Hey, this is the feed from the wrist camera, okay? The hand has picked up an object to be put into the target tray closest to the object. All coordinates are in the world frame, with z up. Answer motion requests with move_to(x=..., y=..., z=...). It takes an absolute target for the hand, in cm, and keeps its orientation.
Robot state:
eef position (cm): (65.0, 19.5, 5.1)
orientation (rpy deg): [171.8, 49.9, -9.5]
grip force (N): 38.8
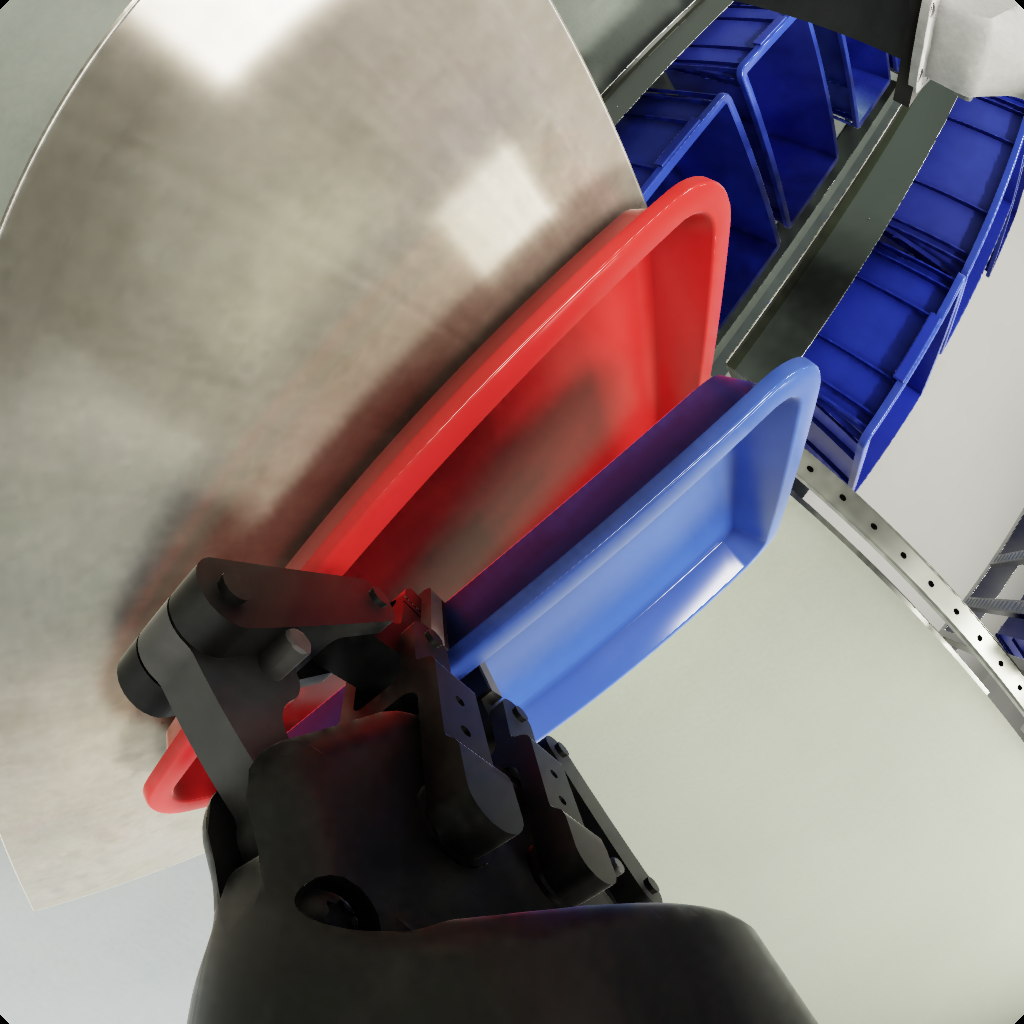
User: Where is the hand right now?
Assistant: (65.0, 19.5, 5.1)

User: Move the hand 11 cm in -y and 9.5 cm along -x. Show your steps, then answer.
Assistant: Now at (65.0, 19.5, 5.1)
Move by (-9.5, -11.0, 0.0)
x: 65.0 - 9.5 = 55.5
y: 19.5 - 11.0 = 8.5
z: 5.1 + 0.0 = 5.1
So: move_to(x=55.5, y=8.5, z=5.1)
